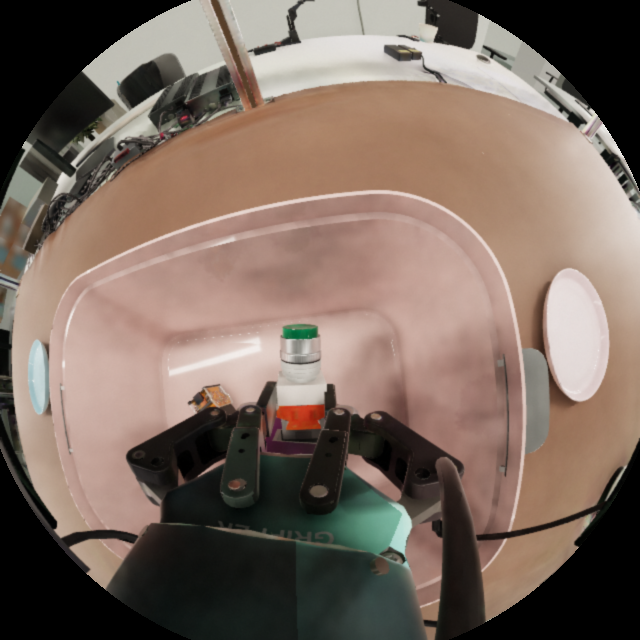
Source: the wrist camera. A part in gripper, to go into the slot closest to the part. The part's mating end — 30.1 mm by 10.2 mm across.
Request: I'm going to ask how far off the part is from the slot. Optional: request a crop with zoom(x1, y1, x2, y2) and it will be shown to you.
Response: zoom(230, 290, 420, 480)
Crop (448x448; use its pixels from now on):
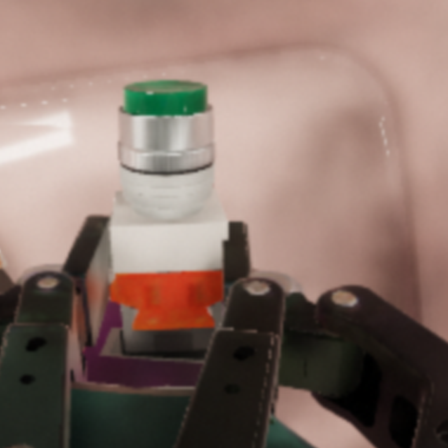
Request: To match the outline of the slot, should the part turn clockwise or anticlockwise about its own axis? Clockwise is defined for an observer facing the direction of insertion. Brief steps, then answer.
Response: Across its leading end, its midline runs from [125, 343] to [220, 339]
Matched to the slot, that would run from [126, 339] to [220, 344]
So it's rolled about 10° anticlockwise
Answer: clockwise
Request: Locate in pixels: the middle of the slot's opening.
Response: [167, 345]
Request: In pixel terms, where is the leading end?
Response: [172, 342]
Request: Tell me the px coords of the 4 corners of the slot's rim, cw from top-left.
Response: [119, 330], [223, 335], [221, 360], [109, 353]
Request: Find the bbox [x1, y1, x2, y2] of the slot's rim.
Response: [109, 330, 223, 360]
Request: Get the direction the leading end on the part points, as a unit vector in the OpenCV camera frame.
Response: [0.00, 0.99, 0.13]
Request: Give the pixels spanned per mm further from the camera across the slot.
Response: 1.7
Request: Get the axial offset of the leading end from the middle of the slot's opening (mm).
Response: 1.1
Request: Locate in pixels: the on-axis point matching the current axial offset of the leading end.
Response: [167, 342]
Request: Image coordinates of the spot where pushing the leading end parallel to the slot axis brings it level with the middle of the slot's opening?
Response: [173, 345]
